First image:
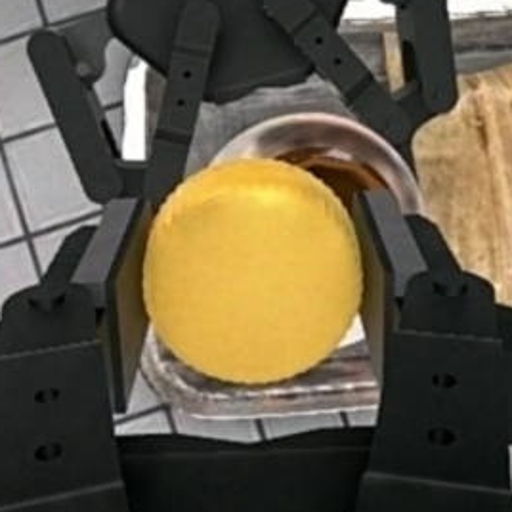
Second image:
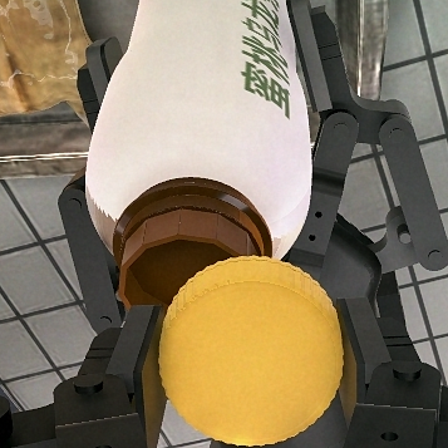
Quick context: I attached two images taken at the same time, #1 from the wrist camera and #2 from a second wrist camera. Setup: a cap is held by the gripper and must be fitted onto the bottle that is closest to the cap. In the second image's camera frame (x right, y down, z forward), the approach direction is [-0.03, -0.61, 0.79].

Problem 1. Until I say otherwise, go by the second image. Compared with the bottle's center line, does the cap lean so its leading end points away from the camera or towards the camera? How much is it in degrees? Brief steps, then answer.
Leading end at (251, 340)
10 mm back along its center line: (251, 358)
If it were straight, that would be at (251, 373)
The difference has a component of 12.3 px towards the camera
At about 3.27 px/mm, that's 12.3 / 3.27 = 3.8 mm
Its back end leans asin(3.8 / 10) = 22° that way, so its leading end points away from the camera
Final answer: 22° away
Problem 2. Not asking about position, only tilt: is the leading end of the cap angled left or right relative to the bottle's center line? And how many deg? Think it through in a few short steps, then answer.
Leading end at (251, 340)
10 mm back along its center line: (251, 358)
If it were straight, that would be at (251, 373)
The difference has a component of 1.0 px left
At about 4.72 px/mm, that's 1.0 / 4.72 = 0.2 mm
Its back end leans asin(0.2 / 10) = 1° that way, so its leading end points right
Final answer: 1° right
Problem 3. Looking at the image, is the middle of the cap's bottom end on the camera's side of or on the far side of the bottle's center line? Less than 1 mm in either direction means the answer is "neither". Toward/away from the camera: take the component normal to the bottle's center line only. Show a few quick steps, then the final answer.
Leading end at (251, 340), bottle at (188, 290)
Gap along the axis ≈ 19.7 mm
Pushed straight on, it lands at (253, 281)
Its miss has a component of 12.4 px towards the camera
Scale that way ≈ 3.11 px/mm
Offset = 12.4 / 3.11 = 4.0 mm
Final answer: Camera's side
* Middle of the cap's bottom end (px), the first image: (253, 256)
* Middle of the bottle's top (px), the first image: (324, 236)
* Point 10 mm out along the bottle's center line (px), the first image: (329, 238)
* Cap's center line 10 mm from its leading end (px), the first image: (253, 281)
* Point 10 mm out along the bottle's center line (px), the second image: (185, 319)
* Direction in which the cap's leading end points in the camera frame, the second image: [-0.05, -0.27, 0.96]
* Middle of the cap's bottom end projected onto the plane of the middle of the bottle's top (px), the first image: (251, 250)
